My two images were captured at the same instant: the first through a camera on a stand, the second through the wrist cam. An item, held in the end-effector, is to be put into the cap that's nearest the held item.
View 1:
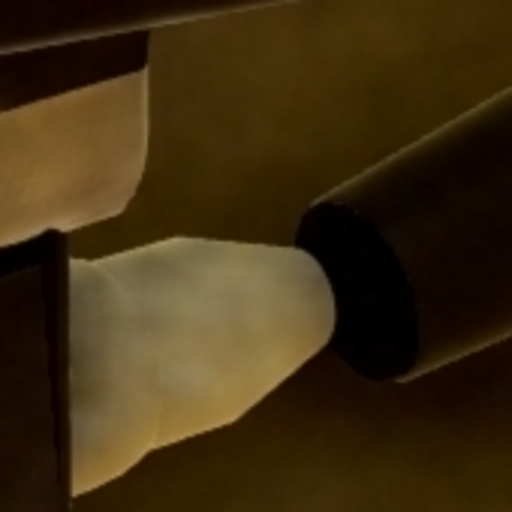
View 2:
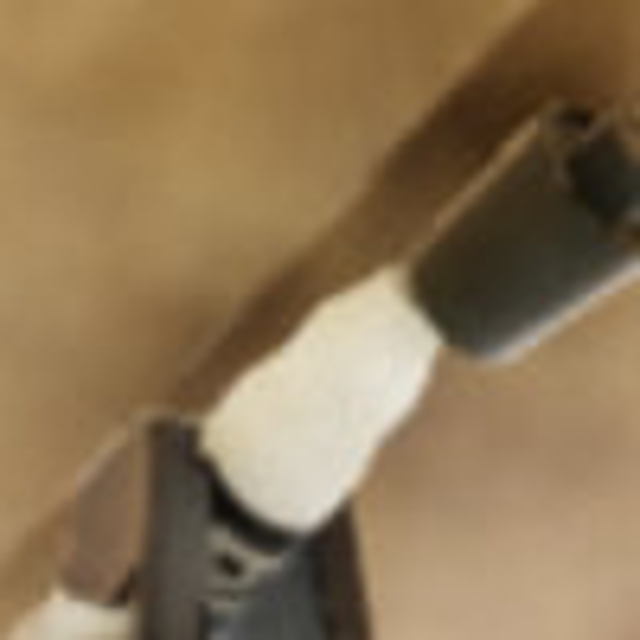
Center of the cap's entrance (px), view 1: x=358, y=292
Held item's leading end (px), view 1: x=301, y=299
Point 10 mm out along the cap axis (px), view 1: x=254, y=344
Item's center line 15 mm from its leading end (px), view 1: x=143, y=349
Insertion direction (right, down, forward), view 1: [0.81, -0.45, 0.36]
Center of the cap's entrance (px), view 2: x=463, y=298
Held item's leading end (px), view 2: x=420, y=293
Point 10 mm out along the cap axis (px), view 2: x=405, y=347
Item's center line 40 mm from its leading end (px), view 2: x=216, y=523
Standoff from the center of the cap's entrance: 0.3 cm
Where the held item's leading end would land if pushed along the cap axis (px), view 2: x=436, y=279
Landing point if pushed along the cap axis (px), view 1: x=329, y=286
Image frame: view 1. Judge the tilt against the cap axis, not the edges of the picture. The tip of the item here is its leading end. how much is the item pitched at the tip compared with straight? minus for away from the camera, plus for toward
-6.2°
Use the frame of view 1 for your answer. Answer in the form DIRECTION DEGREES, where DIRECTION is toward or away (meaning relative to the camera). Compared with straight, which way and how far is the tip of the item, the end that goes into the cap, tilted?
away 6.2
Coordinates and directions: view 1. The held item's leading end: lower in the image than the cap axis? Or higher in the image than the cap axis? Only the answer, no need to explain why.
Higher
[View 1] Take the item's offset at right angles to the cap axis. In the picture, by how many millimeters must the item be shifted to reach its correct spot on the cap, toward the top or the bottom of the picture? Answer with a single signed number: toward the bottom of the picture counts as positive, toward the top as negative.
+1 mm
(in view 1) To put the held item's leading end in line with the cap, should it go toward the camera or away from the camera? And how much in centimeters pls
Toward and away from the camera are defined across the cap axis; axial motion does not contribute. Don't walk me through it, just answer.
Toward, 0.3 cm
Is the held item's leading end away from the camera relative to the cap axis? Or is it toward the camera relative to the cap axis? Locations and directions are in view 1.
Away
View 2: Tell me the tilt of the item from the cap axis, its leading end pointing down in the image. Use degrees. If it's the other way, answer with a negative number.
-6.7
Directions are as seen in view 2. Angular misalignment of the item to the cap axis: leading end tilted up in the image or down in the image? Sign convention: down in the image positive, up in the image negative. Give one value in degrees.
-6.7
